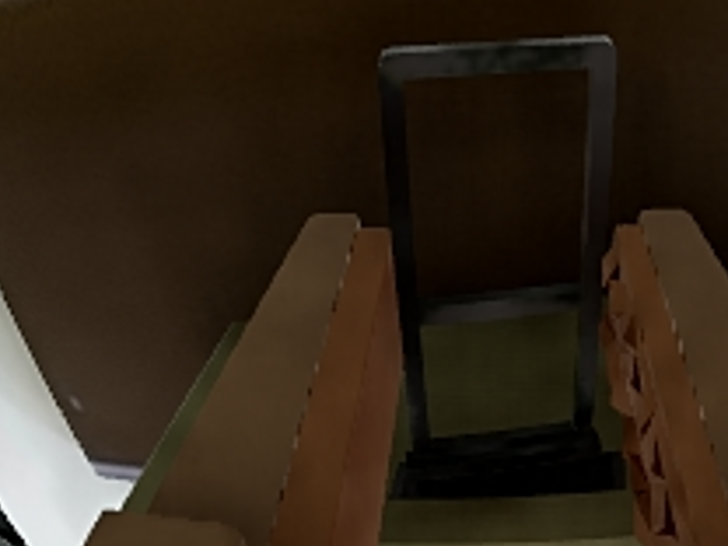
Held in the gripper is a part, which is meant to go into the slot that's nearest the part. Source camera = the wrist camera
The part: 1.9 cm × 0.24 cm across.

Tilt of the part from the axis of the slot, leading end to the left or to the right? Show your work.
Leading end at (503, 462)
30 mm back along its center line: (501, 200)
If it were straight, that would be at (437, 199)
The difference has a component of 60.7 px to the right
At about 12.75 px/mm, that's 60.7 / 12.75 = 4.8 mm
Its rear end leans asin(4.8 / 30) = 9° that way, so its leading end points to the left
Answer: Left
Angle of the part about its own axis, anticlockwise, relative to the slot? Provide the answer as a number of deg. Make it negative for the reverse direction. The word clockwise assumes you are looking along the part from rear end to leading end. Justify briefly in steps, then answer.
Across its leading end, its midline runs from (407, 473) to (596, 448)
Matched to the slot, that would run from (409, 454) to (600, 467)
So it's rolled about 15° anticlockwise
Answer: 15
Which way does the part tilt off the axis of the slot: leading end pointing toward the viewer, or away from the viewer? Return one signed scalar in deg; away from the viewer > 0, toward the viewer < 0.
3
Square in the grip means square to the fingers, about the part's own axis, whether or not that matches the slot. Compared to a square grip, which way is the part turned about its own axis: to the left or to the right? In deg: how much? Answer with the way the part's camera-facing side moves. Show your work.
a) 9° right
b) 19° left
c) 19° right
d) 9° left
Across its leading end, its midline runs from (407, 473) to (596, 448)
Square in the fingers, that would run from (407, 461) to (599, 459)
So it's rolled about 9° to the right
Answer: a
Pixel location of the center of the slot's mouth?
(506, 477)
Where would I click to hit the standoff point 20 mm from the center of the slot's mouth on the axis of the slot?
(466, 324)
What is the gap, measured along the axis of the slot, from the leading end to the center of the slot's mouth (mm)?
2.4 mm
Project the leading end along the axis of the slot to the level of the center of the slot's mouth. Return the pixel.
(507, 478)
